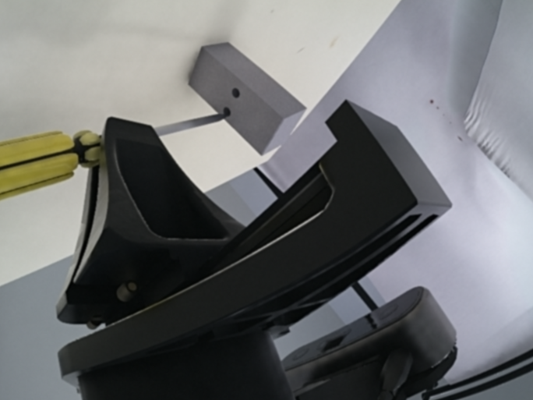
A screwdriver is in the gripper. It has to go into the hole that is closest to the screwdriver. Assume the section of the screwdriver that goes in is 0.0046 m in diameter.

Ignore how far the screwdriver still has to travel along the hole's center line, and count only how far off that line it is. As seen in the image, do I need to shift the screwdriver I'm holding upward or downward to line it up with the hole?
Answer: upward
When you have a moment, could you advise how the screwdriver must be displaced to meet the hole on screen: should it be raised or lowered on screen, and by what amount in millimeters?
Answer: Raised, 2.0 mm
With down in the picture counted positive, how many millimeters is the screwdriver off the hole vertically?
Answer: 2.0 mm
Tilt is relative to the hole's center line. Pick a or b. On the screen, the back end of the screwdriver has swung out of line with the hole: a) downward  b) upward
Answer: b
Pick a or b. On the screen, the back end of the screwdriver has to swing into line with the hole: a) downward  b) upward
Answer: a
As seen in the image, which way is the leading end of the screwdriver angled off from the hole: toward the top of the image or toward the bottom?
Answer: bottom
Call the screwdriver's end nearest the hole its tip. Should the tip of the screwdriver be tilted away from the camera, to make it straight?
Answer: No
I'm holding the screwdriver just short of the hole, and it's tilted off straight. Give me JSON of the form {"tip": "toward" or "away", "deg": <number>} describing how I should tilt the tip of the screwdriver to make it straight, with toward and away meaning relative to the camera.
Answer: {"tip": "toward", "deg": 12.7}
